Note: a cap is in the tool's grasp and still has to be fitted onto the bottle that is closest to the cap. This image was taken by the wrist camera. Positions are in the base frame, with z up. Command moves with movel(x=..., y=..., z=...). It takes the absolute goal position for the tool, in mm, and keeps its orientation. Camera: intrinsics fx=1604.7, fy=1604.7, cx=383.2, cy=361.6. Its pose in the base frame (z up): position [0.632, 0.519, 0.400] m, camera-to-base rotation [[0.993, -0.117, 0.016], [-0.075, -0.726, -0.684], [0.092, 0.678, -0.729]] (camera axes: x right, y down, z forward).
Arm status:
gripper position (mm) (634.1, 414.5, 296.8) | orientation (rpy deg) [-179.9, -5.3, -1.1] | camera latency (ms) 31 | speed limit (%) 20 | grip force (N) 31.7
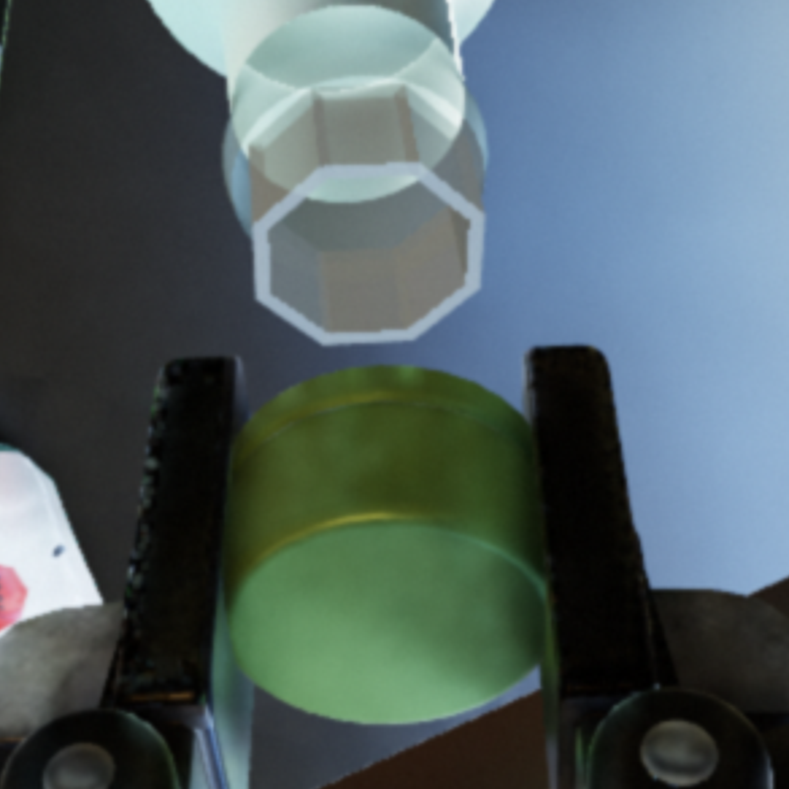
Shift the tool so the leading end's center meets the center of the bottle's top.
movel(x=635.0, y=423.3, z=277.5)
